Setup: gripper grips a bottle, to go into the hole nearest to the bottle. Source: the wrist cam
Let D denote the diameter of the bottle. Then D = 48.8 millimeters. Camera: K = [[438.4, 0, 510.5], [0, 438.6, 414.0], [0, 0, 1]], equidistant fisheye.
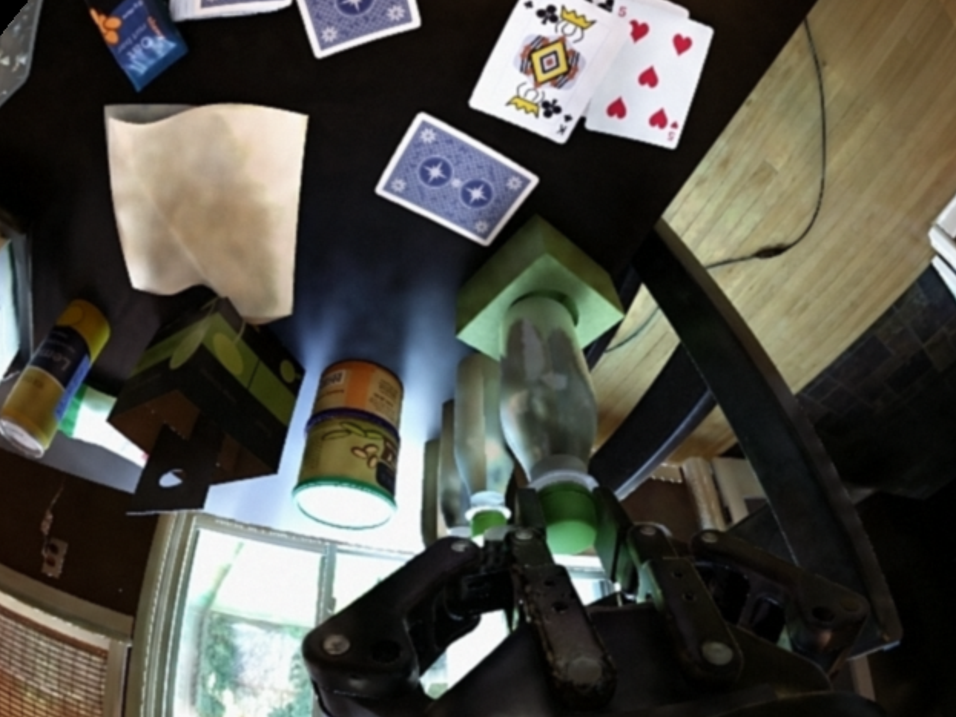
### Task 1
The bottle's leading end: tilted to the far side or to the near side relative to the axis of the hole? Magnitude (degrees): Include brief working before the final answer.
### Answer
If it were straight, the bottle would be seen about 42° from end-on
It's seen about 28° from end-on
Its rear end leans 42 - 28 = 14° to the near side, so its leading end points to the far side
So: 14 degrees to the far side
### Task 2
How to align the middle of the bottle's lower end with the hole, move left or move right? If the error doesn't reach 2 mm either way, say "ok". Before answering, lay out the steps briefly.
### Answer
Leading end at [536, 330], hole at [542, 319]
Gap along the axis ≈ 7.5 mm
Pushed straight in, it lands at [535, 323]
Its miss has a component of 7.2 px left
Scale that way ≈ 1.49 px/mm
Offset = 7.2 / 1.49 = 4.8 mm
So: Right
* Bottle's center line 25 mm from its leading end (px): [539, 349]
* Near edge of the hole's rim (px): [537, 289]
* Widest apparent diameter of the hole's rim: 75 px
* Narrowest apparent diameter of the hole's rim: 56 px
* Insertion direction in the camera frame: [-0.07, -0.79, 0.61]
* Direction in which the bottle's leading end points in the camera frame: [-0.02, -0.62, 0.78]
